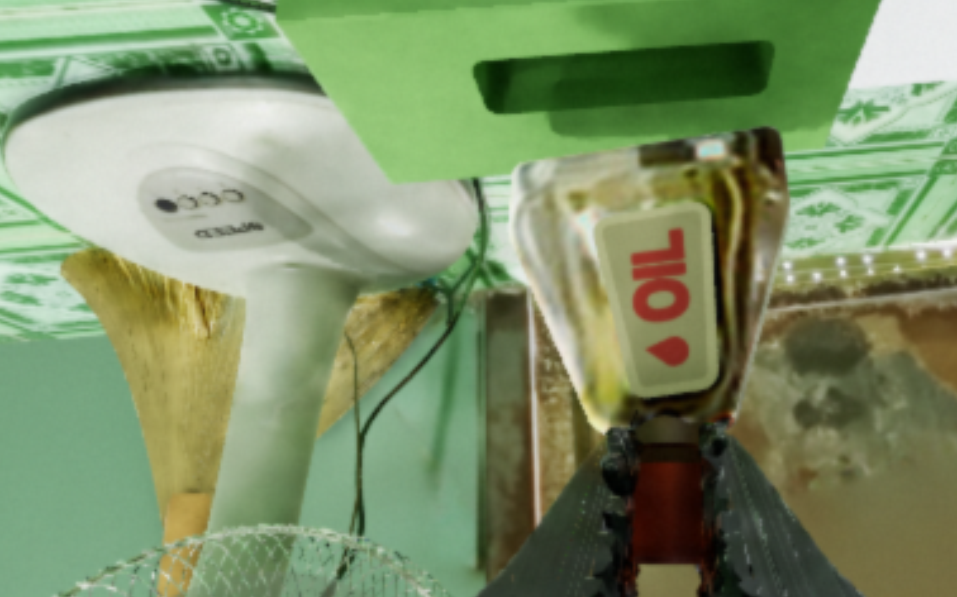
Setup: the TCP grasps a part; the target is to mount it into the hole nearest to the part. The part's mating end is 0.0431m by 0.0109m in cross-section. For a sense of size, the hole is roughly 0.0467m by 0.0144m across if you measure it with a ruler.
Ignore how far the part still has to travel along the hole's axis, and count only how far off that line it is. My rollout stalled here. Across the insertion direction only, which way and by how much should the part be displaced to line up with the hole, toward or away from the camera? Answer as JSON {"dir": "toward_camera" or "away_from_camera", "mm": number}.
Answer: {"dir": "toward_camera", "mm": 5.6}

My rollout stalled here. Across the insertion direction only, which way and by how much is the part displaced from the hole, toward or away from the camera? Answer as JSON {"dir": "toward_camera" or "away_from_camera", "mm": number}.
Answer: {"dir": "away_from_camera", "mm": 5.6}

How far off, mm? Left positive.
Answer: -2.1 mm

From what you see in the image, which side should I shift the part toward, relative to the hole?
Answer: The left

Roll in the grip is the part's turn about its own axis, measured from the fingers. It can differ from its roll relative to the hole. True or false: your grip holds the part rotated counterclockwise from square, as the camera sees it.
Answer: True

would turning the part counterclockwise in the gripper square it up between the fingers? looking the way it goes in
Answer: no

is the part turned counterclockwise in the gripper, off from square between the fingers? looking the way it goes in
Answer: yes

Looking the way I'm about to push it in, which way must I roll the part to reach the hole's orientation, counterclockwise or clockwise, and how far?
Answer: Clockwise, 9°.

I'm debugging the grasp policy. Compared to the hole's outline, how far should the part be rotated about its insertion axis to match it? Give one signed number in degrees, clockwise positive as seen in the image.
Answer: 9°
